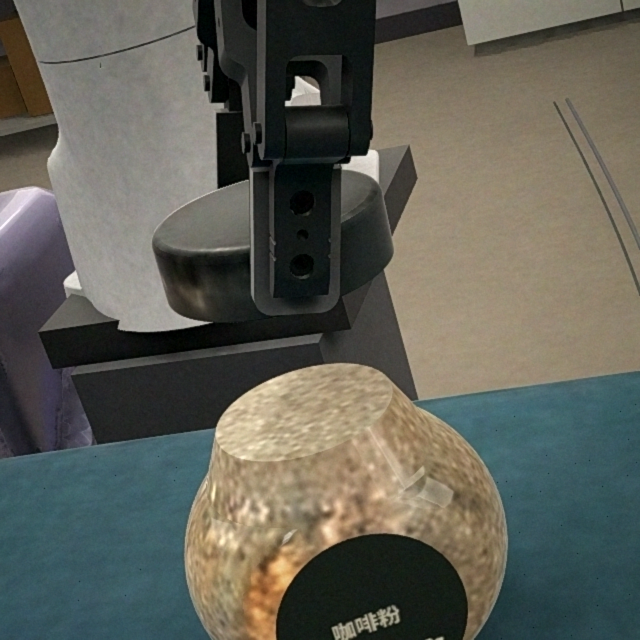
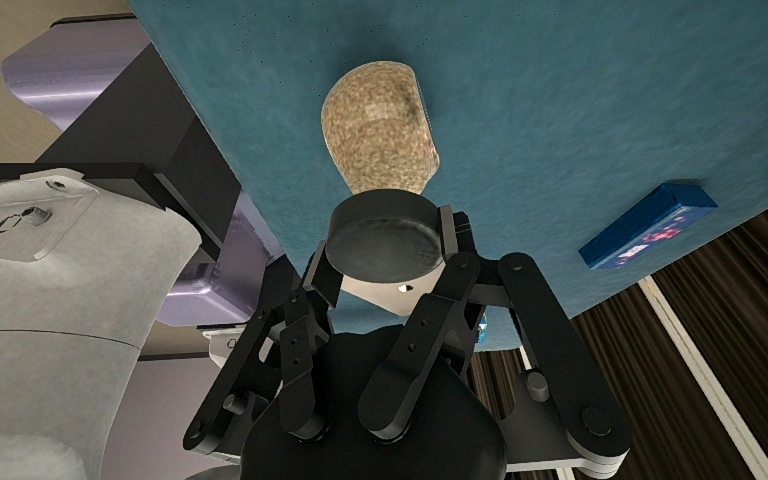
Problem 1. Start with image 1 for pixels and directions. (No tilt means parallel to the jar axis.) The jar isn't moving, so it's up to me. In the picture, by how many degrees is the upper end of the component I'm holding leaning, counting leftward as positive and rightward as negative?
-3°
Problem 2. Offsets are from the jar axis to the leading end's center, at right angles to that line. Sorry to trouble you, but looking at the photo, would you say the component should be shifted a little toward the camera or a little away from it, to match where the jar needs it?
toward
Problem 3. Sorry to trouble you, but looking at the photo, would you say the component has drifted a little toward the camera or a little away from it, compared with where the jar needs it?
away
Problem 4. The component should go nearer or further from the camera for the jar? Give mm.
Nearer, 1.4 mm.
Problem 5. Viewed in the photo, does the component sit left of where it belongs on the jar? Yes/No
No
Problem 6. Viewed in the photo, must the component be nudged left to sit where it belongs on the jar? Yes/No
Yes
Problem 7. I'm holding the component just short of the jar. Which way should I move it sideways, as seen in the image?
Left.
